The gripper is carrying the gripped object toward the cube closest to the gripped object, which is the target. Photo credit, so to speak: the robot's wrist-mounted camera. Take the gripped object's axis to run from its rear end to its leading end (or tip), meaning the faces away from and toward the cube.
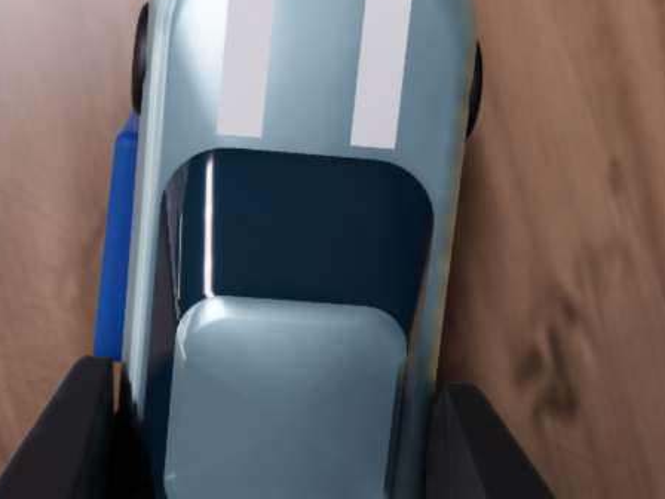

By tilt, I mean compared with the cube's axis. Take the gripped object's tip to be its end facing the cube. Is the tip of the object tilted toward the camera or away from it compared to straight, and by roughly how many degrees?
Toward the camera, 2°

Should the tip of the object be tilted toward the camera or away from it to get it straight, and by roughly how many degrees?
Away from the camera, 2°

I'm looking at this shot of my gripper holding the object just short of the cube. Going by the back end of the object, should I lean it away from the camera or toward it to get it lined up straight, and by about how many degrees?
Toward the camera, 2°

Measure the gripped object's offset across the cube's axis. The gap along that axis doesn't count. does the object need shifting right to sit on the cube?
no

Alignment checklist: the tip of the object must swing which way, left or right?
left

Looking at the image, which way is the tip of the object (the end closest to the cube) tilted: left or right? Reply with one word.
right

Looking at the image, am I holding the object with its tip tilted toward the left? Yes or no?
No
